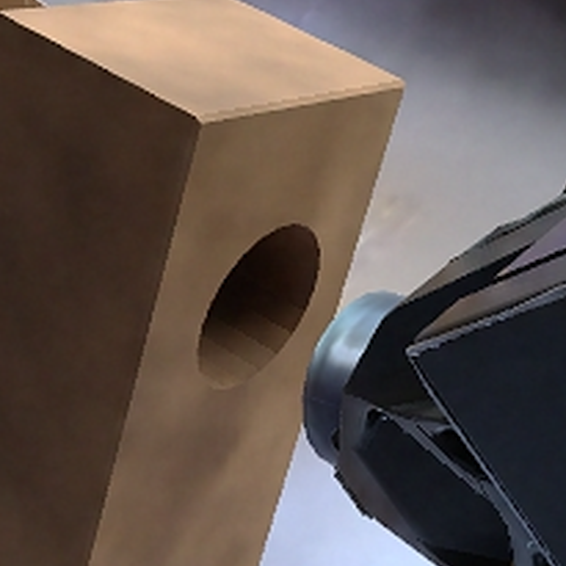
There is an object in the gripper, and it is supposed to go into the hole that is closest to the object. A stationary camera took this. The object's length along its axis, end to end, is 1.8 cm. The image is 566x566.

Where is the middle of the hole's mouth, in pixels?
(260, 307)
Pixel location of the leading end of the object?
(363, 378)
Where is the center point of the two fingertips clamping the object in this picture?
(440, 396)
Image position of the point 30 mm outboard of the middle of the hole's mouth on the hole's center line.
(519, 458)
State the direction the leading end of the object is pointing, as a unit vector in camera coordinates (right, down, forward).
[-0.76, -0.21, 0.62]
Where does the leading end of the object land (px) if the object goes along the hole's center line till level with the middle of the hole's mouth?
(265, 320)
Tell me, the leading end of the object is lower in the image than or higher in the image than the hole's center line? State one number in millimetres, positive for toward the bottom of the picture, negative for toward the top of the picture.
0.9
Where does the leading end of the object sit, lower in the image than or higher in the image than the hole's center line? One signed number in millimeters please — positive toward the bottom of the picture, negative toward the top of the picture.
0.9
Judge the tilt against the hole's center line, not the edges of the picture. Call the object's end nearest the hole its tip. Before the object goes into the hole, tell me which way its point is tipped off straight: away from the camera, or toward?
Away
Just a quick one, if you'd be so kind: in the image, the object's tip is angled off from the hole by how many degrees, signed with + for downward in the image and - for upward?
+11°
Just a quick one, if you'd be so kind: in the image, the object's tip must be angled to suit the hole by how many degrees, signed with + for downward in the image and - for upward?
-11°
